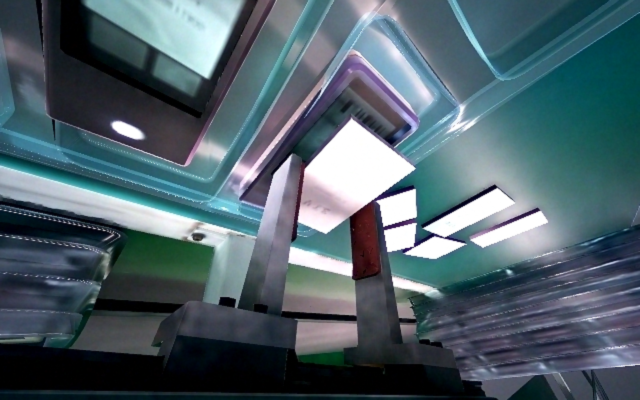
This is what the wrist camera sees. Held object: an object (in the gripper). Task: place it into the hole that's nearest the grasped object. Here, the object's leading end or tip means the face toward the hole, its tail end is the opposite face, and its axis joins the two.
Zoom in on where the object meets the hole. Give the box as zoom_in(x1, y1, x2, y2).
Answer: zoom_in(230, 0, 530, 300)
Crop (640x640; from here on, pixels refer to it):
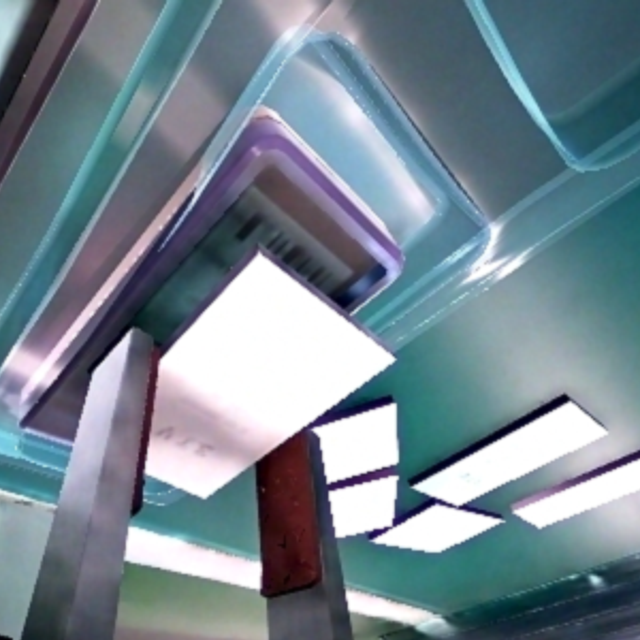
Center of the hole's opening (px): (228, 324)
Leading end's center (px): (223, 393)
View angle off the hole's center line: 43°
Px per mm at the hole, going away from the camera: 2.9
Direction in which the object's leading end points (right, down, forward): [-0.03, -0.74, 0.67]
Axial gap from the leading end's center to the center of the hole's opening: 17.1 mm
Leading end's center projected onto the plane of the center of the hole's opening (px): (213, 344)

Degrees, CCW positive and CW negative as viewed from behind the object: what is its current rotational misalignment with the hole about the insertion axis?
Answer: 2°

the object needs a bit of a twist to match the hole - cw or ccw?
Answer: cw

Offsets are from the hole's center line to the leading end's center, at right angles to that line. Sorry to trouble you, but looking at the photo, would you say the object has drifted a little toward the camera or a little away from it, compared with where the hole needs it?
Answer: away

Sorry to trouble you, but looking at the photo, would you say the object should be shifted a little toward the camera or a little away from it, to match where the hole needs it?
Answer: toward

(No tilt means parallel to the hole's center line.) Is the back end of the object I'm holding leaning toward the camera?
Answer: Yes.

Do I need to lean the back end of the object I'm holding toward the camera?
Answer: No.

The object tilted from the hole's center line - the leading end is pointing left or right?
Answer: Right
